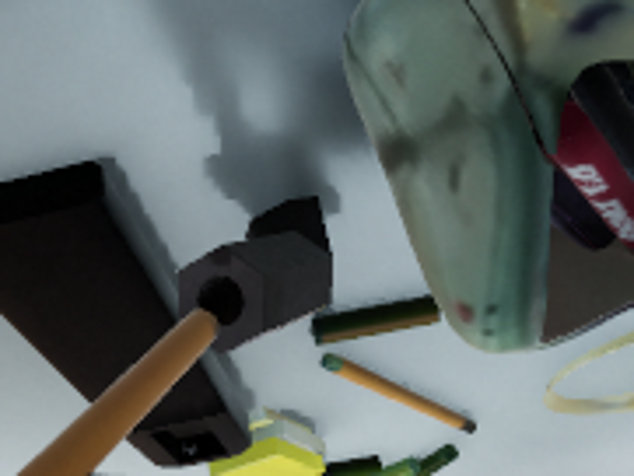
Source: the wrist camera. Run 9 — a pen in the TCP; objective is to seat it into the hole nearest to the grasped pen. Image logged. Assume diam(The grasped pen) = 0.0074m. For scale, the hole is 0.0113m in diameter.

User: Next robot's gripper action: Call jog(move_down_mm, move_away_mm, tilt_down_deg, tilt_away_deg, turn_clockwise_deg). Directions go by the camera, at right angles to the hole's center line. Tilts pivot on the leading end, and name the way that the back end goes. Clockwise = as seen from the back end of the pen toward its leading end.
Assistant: jog(-3.7, 0.3, -12, 5, 0)
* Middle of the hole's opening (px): (220, 300)
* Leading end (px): (203, 324)
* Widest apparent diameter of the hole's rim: 52 px
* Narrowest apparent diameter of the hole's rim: 45 px
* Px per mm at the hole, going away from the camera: 4.0
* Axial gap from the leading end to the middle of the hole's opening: 0.0106 m
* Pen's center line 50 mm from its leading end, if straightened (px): (50, 378)
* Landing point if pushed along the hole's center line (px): (226, 316)
